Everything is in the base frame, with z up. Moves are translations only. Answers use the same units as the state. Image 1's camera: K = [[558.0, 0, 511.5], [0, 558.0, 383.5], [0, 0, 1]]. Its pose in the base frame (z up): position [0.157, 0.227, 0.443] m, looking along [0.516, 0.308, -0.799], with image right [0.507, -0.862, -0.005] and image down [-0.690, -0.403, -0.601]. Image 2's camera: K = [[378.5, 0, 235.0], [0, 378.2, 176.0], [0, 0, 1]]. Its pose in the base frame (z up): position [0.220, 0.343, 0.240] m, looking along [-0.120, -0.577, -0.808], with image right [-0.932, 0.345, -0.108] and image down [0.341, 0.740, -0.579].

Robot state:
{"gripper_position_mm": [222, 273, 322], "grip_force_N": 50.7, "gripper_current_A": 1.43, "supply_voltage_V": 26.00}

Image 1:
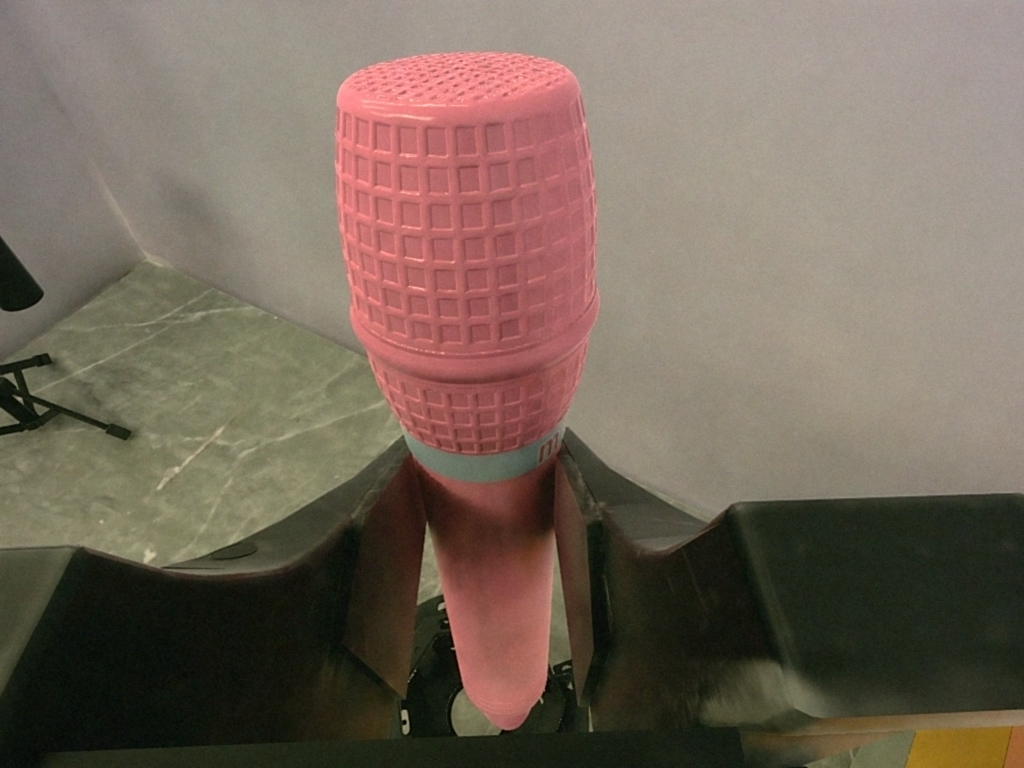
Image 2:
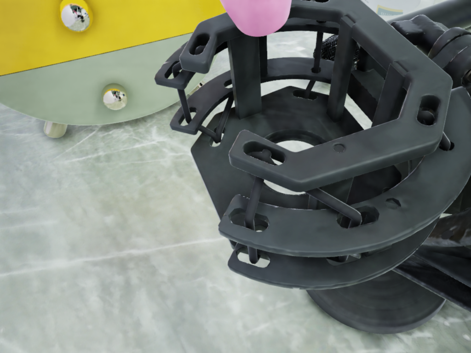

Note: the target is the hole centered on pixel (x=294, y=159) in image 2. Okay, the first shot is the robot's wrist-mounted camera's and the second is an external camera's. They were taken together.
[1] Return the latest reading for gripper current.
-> 1.43 A

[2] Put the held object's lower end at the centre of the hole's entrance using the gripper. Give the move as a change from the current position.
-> [-4, 16, -52]
